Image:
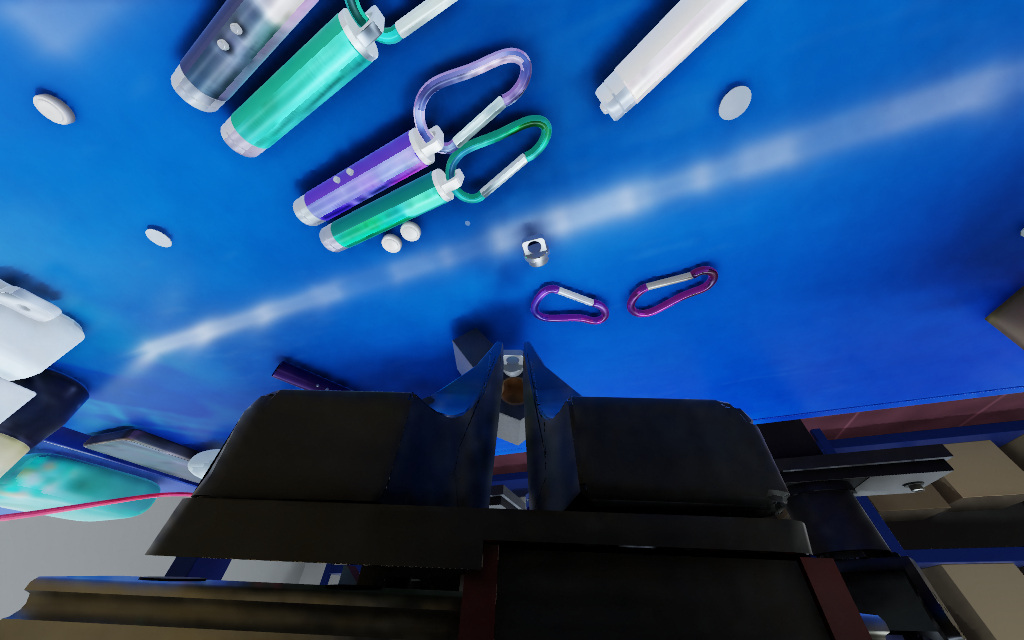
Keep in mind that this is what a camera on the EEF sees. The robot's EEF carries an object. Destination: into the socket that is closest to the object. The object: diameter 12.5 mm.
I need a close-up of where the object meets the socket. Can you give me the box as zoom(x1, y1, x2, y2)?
zoom(470, 340, 570, 440)
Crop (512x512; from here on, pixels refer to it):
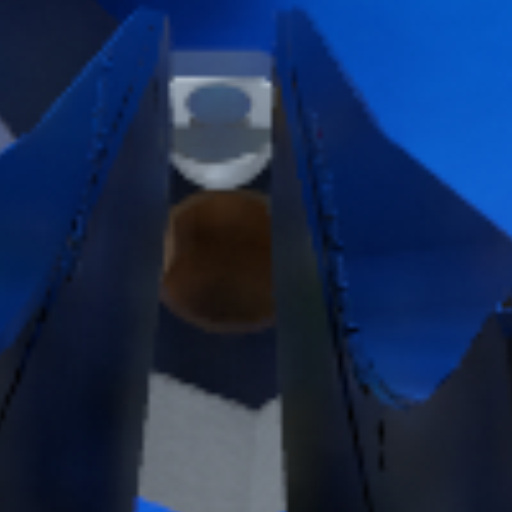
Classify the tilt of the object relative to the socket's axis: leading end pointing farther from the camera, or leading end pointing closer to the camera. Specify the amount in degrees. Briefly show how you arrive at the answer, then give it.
If it were straight, the object would be seen about 35° from end-on
It's seen about 36° from end-on
Its back end leans 36 - 35 = 1° farther from the camera, so its leading end points closer to the camera
Answer: closer, 1°
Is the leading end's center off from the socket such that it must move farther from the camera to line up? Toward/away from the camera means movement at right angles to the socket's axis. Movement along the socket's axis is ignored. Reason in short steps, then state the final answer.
Leading end at [219, 149], socket at [231, 258]
Gap along the axis ≈ 13.4 mm
Pushed straight in, it lands at [216, 223]
Its miss has a component of 34.1 px farther from the camera
Scale that way ≈ 8.25 px/mm
Offset = 34.1 / 8.25 = 4.1 mm
Answer: no
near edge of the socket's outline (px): [228, 324]
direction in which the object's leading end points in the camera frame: [0.01, 0.71, 0.71]
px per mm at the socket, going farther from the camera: 8.4
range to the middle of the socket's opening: 17.1 cm
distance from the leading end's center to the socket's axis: 4.5 mm
